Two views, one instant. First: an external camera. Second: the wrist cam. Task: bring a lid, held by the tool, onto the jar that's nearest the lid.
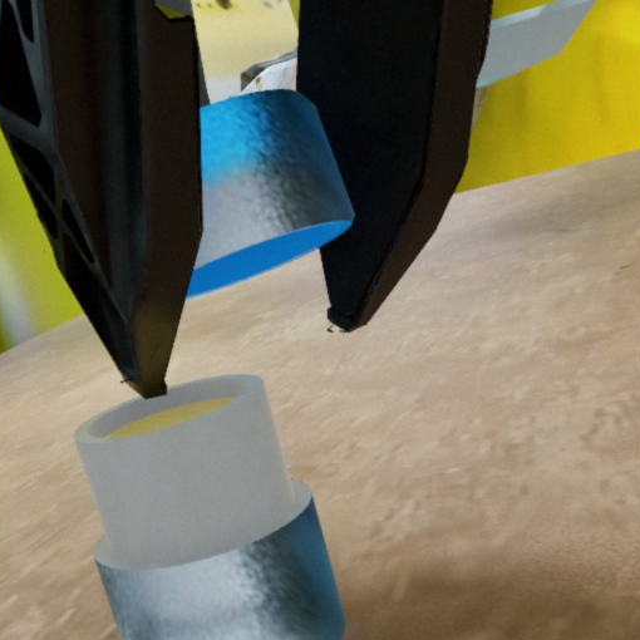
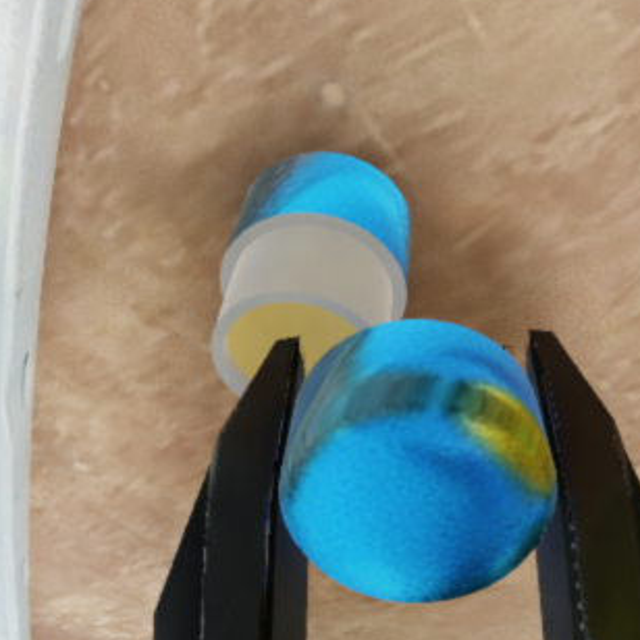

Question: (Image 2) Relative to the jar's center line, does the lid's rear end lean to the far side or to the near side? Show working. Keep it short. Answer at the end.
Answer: If it were straight, the lid would be seen about 48° from end-on
It's seen about 33° from end-on
Its rear end leans 48 - 33 = 15° to the near side, so its leading end points to the far side
So: near side

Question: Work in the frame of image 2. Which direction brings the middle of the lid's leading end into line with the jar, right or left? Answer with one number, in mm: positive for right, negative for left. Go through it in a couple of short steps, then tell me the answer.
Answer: Leading end at (416, 426), jar at (297, 360)
Gap along the axis ≈ 14.3 mm
Pushed straight on, it lands at (419, 355)
Its miss has a component of 120.7 px right
Scale that way ≈ 6.68 px/mm
Offset = 120.7 / 6.68 = 18.1 mm
So: -18.1

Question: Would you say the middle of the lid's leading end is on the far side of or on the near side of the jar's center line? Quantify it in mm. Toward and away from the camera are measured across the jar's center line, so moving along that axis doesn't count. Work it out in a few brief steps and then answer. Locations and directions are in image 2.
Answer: Image 2: leading end at (416, 426), jar at (297, 360)
Image 1: leading end at (245, 265), jar at (167, 407)
Let g be the gap along the axis, d the offset away from image 2's camera, and s the offset to the right in image 2
s ≈ 18.1 mm
In image 2 it looks 5.5 mm out along the axis: 0.7 g + 0.71 d - 0.07 s = 5.5
In image 1 it looks 16.0 mm out along the axis: 0.98 g - 0.2 d + 0.06 s = 16.0
Solving: g = 14.3 mm, d = -4.6 mm
So: 4.6 mm to the near side
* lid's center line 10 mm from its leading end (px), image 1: (220, 198)
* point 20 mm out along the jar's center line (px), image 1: (125, 264)
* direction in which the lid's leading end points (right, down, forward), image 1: [0.34, 0.94, 0.02]
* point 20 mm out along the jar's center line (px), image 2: (276, 461)
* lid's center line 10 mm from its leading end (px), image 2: (417, 468)
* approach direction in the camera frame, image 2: [0.03, -0.56, 0.82]
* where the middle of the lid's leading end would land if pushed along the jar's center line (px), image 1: (271, 362)

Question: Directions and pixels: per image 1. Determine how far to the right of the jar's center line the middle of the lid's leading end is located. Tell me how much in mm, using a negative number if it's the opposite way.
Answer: +15.6

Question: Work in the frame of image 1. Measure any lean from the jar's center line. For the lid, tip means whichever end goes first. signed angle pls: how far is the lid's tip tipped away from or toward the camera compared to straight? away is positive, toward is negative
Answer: -15°

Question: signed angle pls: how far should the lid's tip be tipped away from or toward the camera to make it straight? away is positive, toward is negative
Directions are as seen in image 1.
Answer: +15°
